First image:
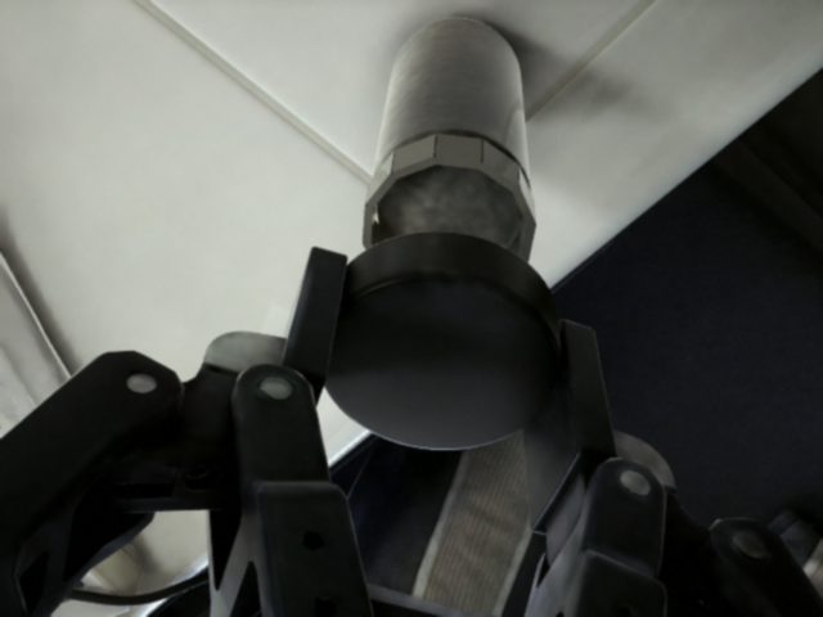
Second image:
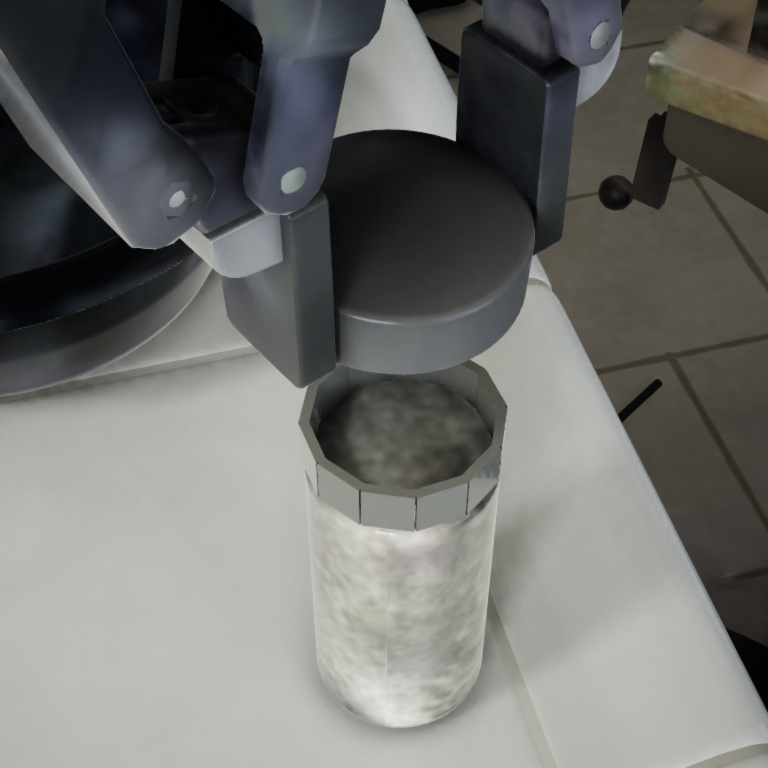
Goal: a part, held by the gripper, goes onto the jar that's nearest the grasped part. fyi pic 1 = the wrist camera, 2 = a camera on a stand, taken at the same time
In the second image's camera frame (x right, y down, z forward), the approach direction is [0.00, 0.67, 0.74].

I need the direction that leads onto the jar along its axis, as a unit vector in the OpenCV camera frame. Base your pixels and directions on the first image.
[0.06, -0.60, 0.80]
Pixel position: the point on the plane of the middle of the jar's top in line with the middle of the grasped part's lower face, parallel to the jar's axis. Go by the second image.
[393, 411]
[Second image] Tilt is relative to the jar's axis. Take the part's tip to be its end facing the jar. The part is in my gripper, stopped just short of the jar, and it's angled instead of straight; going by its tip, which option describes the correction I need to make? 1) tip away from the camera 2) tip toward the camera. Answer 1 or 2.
2
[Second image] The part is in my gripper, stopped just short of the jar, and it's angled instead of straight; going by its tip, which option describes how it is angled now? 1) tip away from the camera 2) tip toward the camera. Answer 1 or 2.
1
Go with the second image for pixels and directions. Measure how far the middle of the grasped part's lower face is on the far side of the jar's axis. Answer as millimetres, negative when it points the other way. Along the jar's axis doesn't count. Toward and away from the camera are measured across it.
0.6
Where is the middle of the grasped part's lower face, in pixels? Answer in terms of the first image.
[441, 324]
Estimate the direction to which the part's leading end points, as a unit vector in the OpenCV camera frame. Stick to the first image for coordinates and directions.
[0.08, -0.65, 0.75]
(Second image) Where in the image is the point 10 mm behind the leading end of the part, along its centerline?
[397, 231]
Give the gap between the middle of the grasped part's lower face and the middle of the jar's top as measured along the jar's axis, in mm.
36.0 mm
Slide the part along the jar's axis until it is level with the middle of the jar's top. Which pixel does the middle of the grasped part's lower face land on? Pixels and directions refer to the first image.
[446, 227]
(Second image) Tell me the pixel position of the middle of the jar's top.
[403, 413]
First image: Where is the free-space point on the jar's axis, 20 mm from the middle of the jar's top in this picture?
[445, 285]
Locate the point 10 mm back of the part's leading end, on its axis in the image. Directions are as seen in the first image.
[438, 360]
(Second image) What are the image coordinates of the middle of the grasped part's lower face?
[394, 272]
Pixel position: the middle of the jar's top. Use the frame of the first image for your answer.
[448, 234]
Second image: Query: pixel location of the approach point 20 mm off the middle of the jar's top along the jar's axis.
[404, 340]
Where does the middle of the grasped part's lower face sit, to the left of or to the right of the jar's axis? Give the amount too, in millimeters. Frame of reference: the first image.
Left, 0.5 mm
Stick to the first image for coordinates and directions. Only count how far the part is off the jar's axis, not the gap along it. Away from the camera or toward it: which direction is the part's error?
Toward the camera.
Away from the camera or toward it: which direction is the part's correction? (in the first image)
Away from the camera.
